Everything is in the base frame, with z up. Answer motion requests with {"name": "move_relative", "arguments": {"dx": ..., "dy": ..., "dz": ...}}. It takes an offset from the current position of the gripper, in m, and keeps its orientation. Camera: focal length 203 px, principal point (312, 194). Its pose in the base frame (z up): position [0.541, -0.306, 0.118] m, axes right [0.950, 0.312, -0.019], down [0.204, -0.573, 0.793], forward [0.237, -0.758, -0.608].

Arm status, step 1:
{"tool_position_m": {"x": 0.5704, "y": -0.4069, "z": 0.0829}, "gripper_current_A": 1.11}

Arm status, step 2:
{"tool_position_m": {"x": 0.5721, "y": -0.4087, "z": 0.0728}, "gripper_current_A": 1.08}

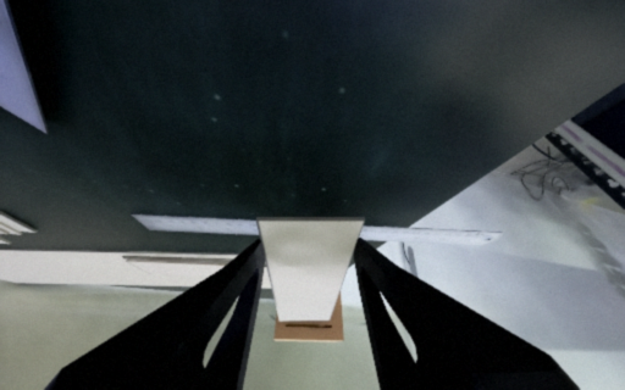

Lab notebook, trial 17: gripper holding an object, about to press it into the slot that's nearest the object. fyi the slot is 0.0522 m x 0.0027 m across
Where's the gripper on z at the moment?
0.0728 m
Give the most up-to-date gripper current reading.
1.08 A
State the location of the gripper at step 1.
{"x": 0.5704, "y": -0.4069, "z": 0.0829}
